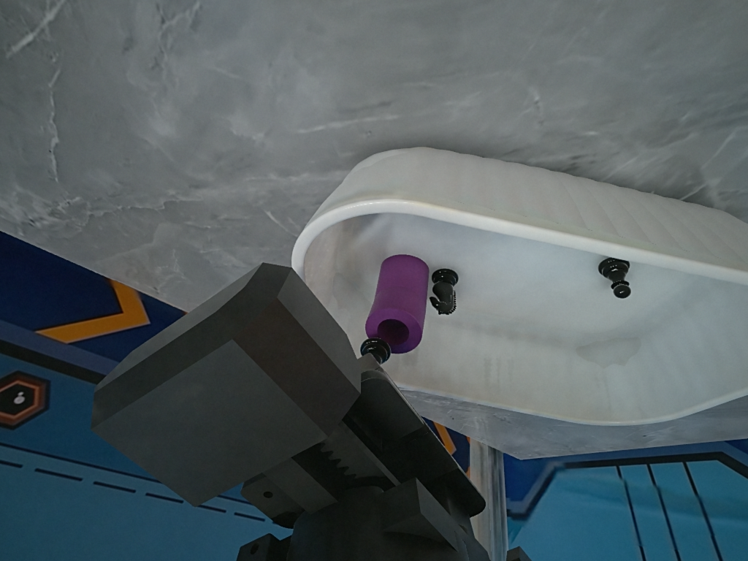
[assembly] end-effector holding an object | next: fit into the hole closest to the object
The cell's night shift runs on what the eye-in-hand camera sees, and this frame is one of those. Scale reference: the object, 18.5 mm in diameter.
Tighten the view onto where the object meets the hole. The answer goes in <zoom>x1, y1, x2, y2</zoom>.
<zoom>330, 280, 430, 380</zoom>
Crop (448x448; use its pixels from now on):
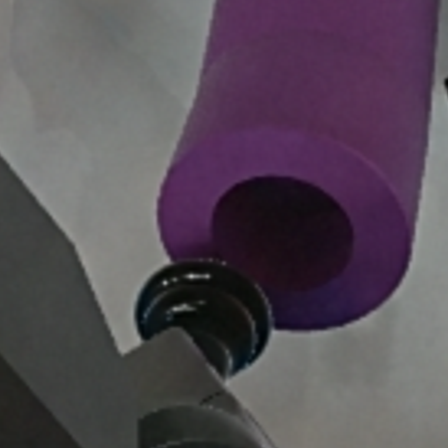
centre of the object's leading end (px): (205, 310)
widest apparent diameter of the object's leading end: 137 px
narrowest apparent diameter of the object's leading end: 107 px
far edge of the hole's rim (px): (266, 287)
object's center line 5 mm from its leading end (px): (199, 334)
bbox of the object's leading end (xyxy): [137, 254, 273, 364]
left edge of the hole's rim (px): (211, 213)
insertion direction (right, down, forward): [0.21, -0.50, 0.84]
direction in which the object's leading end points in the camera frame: [0.16, -0.46, 0.87]
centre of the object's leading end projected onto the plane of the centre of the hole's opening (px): (212, 285)
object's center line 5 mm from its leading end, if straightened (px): (197, 335)

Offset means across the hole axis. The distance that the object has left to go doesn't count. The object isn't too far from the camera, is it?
Yes, it is.
